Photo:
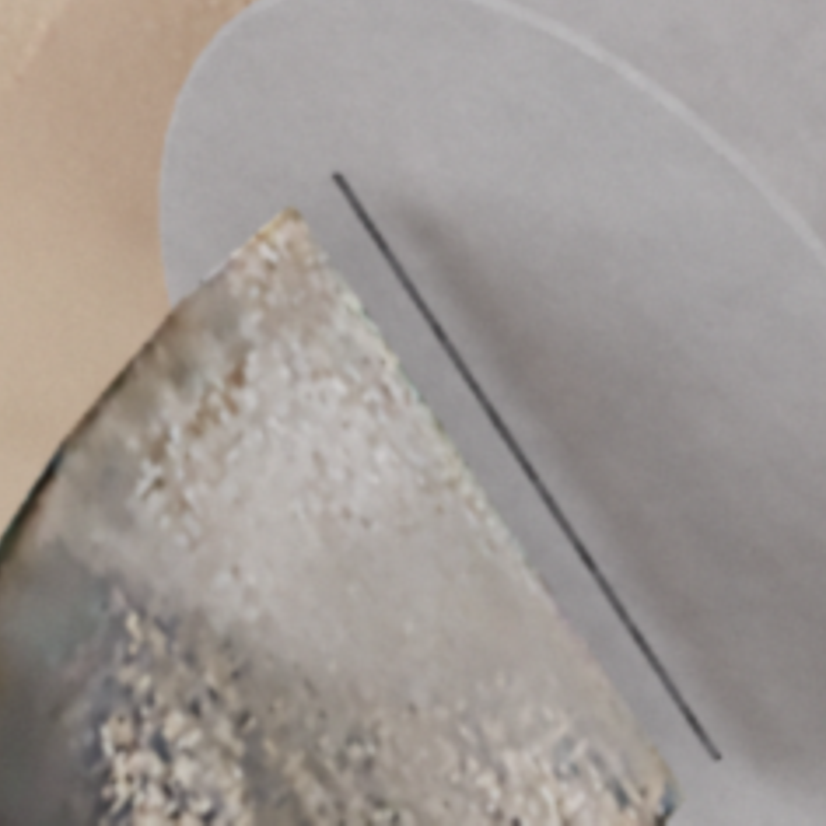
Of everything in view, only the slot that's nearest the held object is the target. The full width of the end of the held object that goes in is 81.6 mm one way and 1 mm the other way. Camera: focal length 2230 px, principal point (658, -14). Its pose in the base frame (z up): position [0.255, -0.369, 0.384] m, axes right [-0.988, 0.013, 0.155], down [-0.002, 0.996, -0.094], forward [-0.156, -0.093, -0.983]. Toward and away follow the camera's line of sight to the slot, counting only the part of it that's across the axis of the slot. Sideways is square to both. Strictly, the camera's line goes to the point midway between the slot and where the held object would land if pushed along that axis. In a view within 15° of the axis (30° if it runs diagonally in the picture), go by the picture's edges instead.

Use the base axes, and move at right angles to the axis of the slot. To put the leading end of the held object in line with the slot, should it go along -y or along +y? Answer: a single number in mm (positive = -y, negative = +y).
-0.9
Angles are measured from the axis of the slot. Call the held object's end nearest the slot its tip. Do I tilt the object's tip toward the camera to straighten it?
Yes.
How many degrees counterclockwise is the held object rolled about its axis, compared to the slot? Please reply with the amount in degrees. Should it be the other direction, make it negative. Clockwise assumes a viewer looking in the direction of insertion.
0
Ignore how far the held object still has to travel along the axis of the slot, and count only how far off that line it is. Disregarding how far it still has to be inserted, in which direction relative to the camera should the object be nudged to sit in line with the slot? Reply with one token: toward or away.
away
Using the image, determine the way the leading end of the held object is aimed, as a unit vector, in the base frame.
[-0.55, -0.38, -0.75]
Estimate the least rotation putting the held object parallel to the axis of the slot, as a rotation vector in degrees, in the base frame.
[-8, 13, -1]
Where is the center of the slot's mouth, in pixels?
(526, 467)
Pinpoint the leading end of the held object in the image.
(489, 502)
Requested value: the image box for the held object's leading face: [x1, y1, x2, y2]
[289, 205, 686, 797]
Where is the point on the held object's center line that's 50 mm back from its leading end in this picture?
(233, 767)
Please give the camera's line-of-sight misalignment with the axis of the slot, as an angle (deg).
56°
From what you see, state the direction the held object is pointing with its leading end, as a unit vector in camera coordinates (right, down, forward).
[0.42, -0.30, 0.85]
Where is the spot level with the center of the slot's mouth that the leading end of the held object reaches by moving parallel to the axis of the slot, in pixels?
(537, 461)
